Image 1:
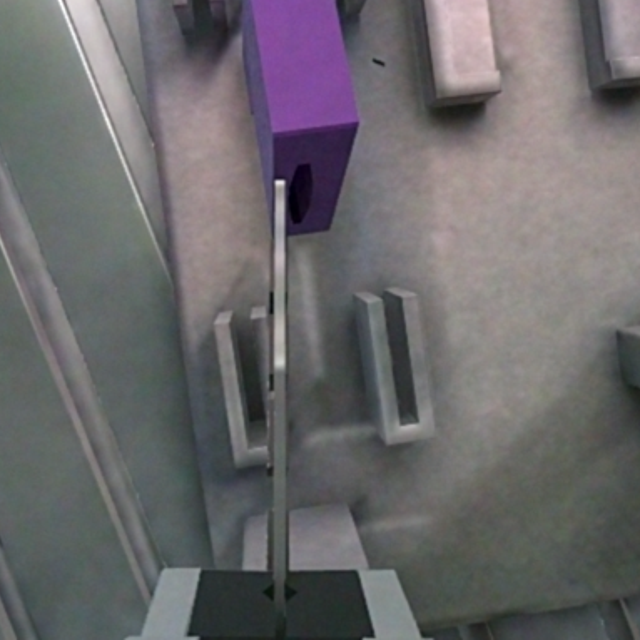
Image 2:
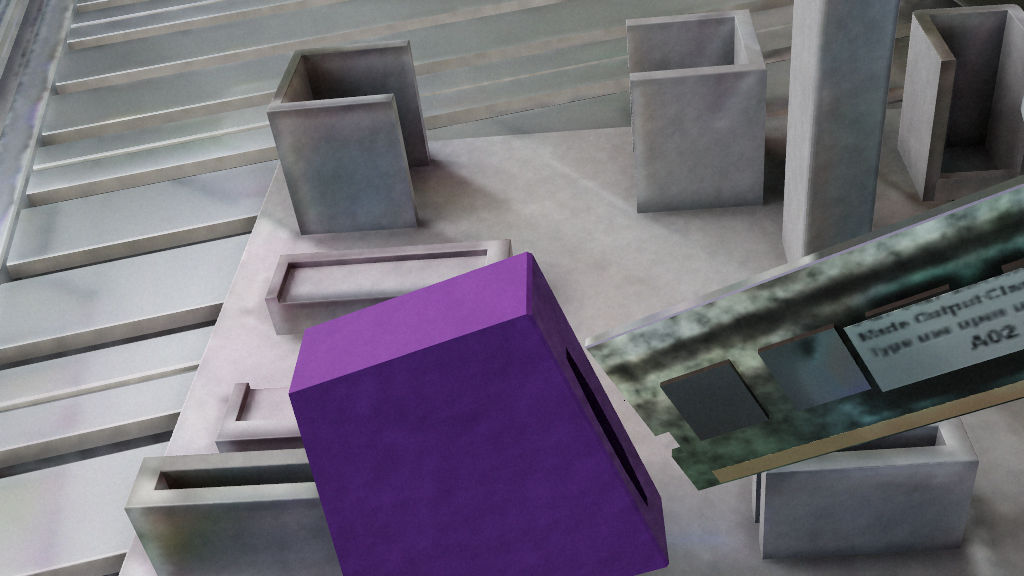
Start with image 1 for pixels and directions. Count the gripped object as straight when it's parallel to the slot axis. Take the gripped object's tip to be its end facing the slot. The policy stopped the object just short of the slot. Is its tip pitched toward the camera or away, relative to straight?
Its tip is pitched away from the camera.
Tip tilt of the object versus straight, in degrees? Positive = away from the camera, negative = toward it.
+11°
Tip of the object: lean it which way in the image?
Left
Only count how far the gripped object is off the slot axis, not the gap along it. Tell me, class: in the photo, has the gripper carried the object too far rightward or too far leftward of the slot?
It has carried it too far leftward.
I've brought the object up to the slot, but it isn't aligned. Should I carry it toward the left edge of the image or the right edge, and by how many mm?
The right edge, 4.9 mm
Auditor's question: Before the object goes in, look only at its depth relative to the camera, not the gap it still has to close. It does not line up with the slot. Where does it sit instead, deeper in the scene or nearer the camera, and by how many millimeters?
Nearer the camera, 6.0 mm
